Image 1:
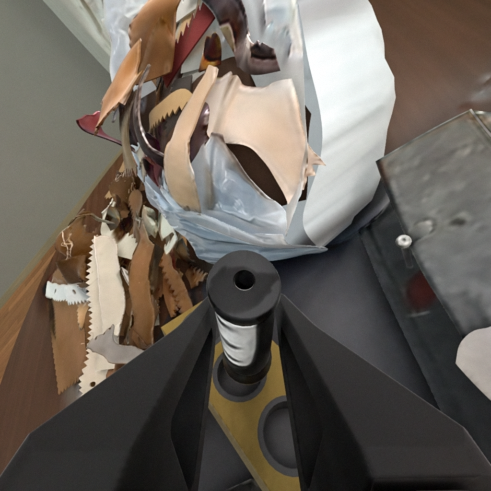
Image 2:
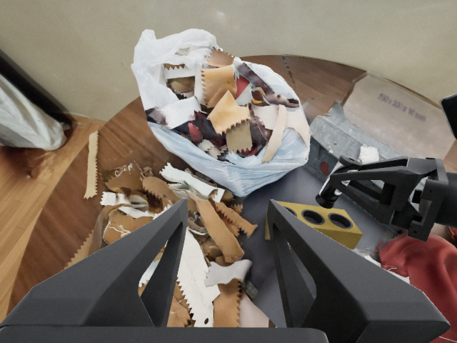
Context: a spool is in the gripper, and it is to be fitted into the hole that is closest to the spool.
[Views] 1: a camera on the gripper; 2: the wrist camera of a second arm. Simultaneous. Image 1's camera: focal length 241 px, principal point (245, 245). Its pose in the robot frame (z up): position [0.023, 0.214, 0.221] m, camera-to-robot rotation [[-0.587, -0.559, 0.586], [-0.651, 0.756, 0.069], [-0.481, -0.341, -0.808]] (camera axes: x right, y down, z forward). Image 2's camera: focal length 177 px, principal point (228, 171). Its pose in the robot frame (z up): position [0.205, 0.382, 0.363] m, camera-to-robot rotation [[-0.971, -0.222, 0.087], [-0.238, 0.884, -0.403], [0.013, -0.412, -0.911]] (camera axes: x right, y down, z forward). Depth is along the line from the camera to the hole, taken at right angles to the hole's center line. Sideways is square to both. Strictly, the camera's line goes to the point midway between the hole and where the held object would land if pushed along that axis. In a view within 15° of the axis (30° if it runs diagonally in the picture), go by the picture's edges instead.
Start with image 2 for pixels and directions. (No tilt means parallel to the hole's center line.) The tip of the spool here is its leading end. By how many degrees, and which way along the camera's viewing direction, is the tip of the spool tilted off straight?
2° away from the camera
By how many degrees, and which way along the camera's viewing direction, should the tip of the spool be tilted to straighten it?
2° toward the camera
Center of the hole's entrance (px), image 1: (239, 370)
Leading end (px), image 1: (247, 358)
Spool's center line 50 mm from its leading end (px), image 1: (246, 321)
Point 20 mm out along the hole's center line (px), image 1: (238, 357)
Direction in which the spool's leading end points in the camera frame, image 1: [0.02, 0.67, 0.74]
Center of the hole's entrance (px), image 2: (312, 216)
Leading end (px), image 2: (323, 202)
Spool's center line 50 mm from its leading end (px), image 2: (339, 178)
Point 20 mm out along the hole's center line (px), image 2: (316, 207)
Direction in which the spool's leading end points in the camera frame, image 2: [-0.19, 0.82, 0.54]
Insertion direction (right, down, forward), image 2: [-0.09, 0.88, 0.46]
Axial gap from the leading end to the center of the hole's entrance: 31.0 mm
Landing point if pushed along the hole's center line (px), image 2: (317, 217)
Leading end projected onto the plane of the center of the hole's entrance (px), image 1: (247, 380)
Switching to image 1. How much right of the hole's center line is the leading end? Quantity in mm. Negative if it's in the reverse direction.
5.1
